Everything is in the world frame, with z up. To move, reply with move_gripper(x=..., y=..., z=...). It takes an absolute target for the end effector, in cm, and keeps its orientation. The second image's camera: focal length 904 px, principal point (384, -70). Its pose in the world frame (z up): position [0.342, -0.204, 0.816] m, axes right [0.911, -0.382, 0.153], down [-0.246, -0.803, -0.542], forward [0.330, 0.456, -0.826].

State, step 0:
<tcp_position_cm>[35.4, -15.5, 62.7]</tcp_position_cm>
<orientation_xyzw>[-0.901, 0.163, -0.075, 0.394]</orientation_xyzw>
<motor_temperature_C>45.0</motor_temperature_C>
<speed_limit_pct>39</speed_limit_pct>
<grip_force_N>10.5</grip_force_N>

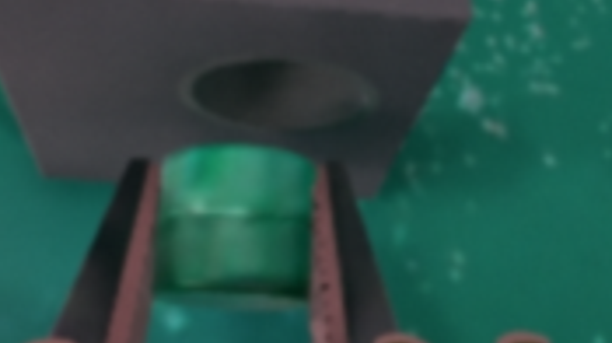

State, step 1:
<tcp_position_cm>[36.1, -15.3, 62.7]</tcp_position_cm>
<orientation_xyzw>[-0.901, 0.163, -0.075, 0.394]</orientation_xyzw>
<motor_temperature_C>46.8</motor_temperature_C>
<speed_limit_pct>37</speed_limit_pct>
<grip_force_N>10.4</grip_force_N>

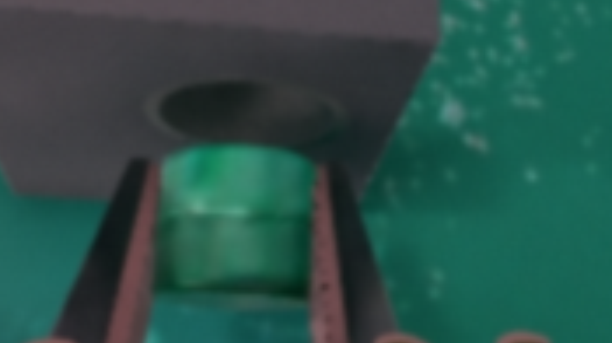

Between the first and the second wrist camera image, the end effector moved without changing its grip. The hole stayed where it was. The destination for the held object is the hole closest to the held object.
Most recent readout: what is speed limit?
37%
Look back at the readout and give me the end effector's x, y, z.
[36.1, -15.3, 62.7]
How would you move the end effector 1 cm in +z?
move_gripper(x=36.1, y=-15.3, z=63.7)
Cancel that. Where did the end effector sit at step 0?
[35.4, -15.5, 62.7]
